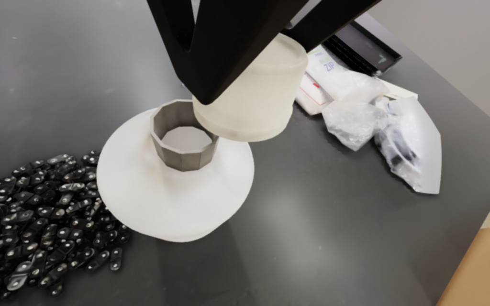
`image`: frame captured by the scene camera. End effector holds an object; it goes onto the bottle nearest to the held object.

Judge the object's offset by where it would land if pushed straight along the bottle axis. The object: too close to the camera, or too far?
Too far

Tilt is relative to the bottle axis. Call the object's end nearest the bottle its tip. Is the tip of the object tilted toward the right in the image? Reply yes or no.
yes

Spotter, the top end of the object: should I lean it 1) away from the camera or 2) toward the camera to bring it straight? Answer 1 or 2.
2

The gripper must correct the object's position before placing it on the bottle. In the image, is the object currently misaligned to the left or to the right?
To the right
